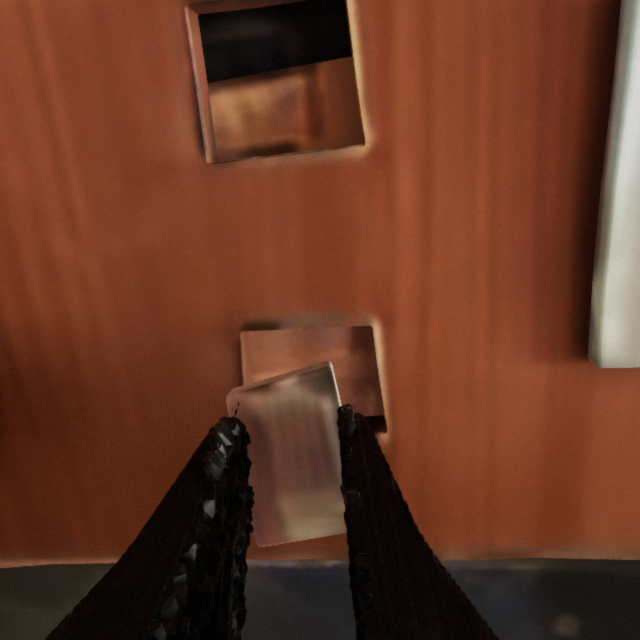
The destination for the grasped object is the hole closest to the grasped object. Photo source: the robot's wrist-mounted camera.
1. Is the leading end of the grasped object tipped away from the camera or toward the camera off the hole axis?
Away
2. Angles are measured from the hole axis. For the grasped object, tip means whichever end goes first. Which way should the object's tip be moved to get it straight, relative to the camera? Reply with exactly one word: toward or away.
toward
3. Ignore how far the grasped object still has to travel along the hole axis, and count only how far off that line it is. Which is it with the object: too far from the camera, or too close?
Too far from the camera, 0.7 mm.
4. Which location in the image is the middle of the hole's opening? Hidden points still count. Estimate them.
(309, 383)
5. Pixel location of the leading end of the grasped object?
(295, 449)
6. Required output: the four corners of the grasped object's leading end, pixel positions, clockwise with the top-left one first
(223, 382), (331, 359), (366, 514), (262, 534)
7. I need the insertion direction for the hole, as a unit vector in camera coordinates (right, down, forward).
[0.07, -0.34, 0.94]
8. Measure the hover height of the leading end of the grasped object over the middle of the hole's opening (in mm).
28.5
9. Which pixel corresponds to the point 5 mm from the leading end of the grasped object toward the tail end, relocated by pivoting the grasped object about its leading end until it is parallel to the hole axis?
(292, 463)
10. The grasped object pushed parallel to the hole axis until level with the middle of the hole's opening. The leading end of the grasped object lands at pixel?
(308, 386)
